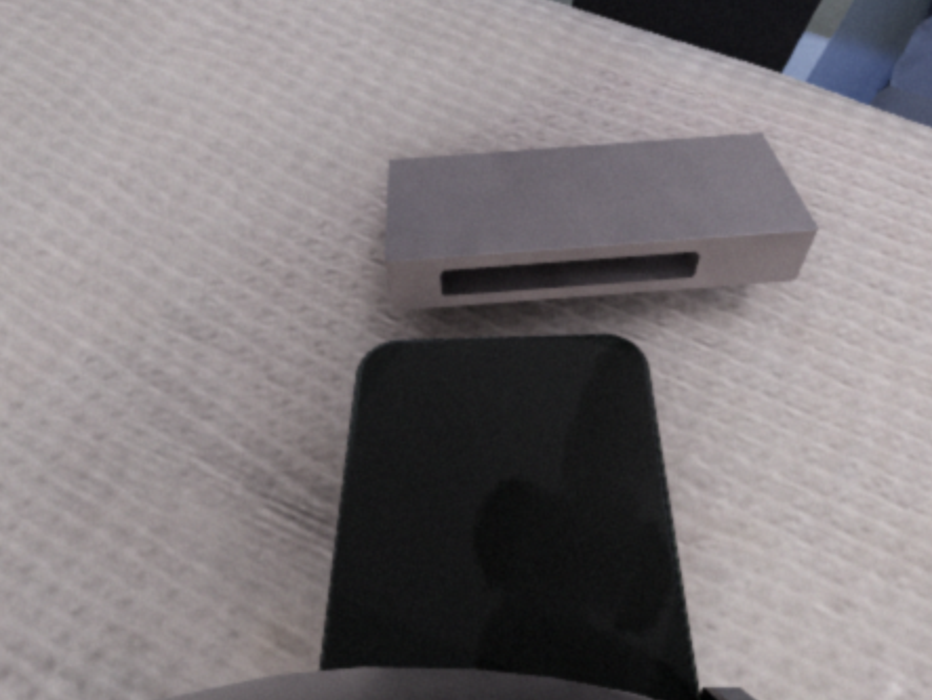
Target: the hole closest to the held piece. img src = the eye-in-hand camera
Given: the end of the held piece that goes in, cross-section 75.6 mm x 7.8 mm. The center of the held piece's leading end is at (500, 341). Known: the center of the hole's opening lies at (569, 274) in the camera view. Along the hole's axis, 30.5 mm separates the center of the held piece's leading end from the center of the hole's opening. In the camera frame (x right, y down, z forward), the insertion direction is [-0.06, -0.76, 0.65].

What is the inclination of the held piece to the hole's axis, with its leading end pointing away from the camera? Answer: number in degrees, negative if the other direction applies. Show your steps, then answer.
If it were straight, the held piece would be seen about 50° from end-on
It's seen about 57° from end-on
Its rear end leans 57 - 50 = 7° further from the camera, so its leading end points nearer to the camera
Answer: -7

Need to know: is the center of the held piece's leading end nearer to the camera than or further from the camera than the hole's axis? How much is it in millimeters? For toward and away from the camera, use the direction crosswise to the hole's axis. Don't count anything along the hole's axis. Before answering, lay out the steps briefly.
Leading end at (500, 341), hole at (569, 274)
Gap along the axis ≈ 30.5 mm
Pushed straight in, it lands at (492, 263)
Its miss has a component of 23.4 px nearer to the camera
Scale that way ≈ 2.38 px/mm
Offset = 23.4 / 2.38 = 9.8 mm
Answer: Nearer, 9.8 mm

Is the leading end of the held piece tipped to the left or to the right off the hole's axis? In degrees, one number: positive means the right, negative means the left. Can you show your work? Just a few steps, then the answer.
Leading end at (500, 341)
50 mm back along its center line: (503, 524)
If it were straight, that would be at (519, 513)
The difference has a component of 19.6 px to the left
At about 4.43 px/mm, that's 19.6 / 4.43 = 4.4 mm
Its rear end leans asin(4.4 / 50) = 5° that way, so its leading end points to the right
Answer: 5

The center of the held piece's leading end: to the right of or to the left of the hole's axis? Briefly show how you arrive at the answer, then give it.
Leading end at (500, 341), hole at (569, 274)
Gap along the axis ≈ 30.5 mm
Pushed straight in, it lands at (492, 263)
Its miss has a component of 74.4 px to the left
Scale that way ≈ 3.33 px/mm
Offset = 74.4 / 3.33 = 22.3 mm
Answer: Left

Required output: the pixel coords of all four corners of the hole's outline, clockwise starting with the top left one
(439, 270), (701, 251), (694, 277), (442, 296)

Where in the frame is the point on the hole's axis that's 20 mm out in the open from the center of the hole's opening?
(579, 322)

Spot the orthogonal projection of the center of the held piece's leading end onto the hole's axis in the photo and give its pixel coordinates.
(585, 350)
